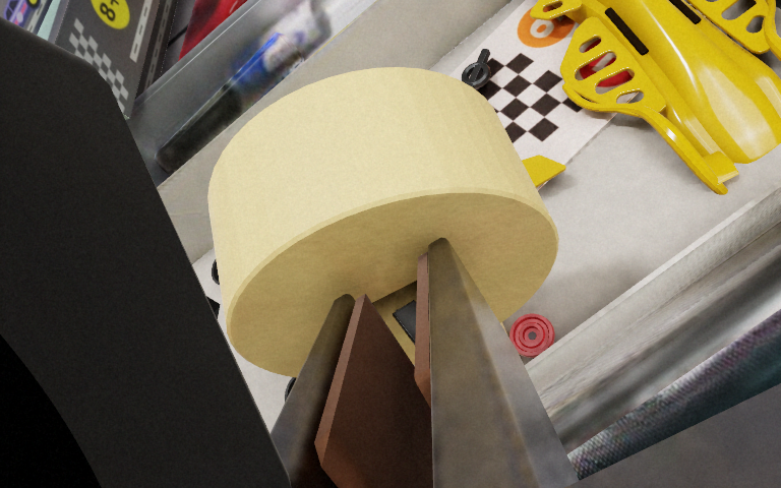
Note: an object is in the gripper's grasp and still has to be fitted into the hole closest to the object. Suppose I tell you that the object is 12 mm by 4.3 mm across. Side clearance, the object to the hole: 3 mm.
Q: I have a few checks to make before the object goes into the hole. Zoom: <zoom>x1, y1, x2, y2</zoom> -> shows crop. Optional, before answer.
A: <zoom>300, 190, 500, 390</zoom>
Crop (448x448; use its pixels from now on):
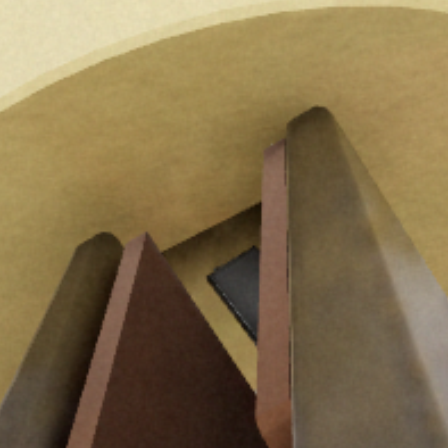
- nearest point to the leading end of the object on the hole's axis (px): [232, 281]
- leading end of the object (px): [264, 247]
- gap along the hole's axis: 3 mm
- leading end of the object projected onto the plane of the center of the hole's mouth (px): [254, 218]
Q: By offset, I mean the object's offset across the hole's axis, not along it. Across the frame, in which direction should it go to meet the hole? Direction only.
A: left
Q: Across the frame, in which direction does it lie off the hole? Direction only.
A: right
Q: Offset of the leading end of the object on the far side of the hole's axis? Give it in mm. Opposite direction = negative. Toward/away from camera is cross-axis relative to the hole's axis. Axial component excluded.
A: -4
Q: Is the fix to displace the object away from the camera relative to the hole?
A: Yes
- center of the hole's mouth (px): [223, 252]
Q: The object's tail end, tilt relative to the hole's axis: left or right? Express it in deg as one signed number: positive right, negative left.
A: 6.4
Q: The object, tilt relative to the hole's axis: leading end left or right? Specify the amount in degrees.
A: 6.4° left
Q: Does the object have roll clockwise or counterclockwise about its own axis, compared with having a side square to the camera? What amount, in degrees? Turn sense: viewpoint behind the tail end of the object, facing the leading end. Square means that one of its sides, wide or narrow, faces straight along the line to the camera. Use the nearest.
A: 11.3° clockwise
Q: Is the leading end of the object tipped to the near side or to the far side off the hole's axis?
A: near side
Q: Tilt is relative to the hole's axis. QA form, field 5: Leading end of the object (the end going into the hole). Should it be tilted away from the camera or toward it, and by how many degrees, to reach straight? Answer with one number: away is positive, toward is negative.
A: 8.6°
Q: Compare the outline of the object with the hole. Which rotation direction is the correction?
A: Counterclockwise
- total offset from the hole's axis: 6 mm
